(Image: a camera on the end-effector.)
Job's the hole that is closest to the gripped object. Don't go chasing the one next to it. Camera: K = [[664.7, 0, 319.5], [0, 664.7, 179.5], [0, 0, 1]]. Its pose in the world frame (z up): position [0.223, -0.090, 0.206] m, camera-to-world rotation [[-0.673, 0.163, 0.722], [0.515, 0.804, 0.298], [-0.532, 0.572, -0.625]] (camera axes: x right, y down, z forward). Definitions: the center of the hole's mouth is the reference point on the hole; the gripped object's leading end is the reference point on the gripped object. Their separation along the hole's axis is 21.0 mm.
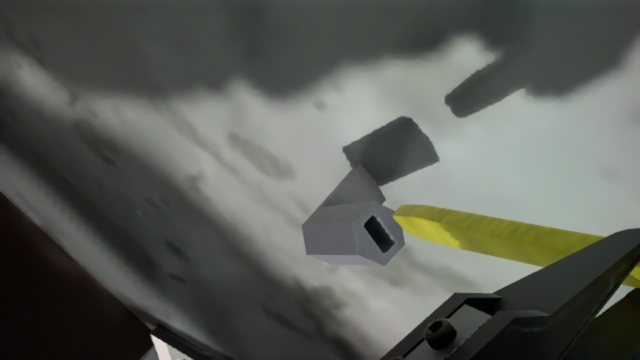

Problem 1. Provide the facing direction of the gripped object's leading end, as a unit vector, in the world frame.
[0.89, 0.10, -0.45]
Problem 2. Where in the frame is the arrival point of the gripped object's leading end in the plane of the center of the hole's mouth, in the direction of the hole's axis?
(372, 221)
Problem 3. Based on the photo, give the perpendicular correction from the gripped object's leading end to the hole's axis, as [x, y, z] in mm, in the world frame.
[-0.4, 5.5, 0.4]
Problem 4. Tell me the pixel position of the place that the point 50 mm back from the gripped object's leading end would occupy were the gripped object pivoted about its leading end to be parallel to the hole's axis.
(509, 211)
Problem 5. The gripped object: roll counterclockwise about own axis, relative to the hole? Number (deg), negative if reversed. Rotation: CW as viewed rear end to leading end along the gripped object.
7
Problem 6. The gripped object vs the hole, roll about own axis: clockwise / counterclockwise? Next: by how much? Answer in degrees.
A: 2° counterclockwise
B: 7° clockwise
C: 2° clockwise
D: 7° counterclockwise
D
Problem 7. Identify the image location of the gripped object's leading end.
(404, 219)
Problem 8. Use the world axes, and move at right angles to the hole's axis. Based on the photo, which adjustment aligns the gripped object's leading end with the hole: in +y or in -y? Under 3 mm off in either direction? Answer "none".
+y
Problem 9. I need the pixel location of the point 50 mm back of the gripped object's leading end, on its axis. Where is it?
(483, 235)
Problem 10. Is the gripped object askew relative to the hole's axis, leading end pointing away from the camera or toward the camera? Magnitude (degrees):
away, 10°
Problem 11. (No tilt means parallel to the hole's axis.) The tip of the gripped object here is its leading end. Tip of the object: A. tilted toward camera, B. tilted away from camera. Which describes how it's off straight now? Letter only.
B
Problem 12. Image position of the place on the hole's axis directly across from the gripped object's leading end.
(412, 232)
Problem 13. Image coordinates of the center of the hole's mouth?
(379, 233)
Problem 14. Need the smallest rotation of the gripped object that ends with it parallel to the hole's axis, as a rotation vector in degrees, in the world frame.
[1, -12, -1]
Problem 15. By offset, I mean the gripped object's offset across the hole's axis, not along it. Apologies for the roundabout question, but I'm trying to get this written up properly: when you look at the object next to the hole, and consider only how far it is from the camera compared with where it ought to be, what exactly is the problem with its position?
It's too close to the camera
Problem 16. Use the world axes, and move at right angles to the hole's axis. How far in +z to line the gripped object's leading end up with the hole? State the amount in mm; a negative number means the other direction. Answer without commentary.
0
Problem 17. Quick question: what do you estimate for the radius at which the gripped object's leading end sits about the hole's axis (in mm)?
6 mm
